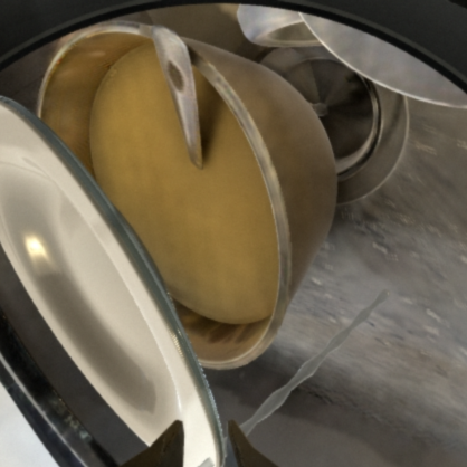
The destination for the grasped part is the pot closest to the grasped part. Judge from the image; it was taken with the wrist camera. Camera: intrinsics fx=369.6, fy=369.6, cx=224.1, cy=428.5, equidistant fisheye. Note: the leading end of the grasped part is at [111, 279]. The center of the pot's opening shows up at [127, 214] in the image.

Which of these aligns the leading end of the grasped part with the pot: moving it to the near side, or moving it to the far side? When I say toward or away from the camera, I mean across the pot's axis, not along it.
near side
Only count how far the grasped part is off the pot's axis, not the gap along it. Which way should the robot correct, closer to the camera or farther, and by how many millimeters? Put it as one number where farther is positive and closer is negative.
-6 mm
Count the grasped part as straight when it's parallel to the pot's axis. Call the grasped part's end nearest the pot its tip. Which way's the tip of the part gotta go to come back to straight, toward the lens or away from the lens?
Away
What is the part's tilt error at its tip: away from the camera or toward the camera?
The tip is off by 3° toward the camera.
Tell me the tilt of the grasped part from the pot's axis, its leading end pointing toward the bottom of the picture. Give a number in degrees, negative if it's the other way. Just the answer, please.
-1
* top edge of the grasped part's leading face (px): [57, 184]
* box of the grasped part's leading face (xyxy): [54, 176, 186, 370]
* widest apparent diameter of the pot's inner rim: 351 px
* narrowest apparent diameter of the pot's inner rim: 200 px
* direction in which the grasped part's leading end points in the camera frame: [0.72, -0.63, 0.31]
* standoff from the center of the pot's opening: 23 mm
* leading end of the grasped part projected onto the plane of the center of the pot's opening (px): [145, 259]
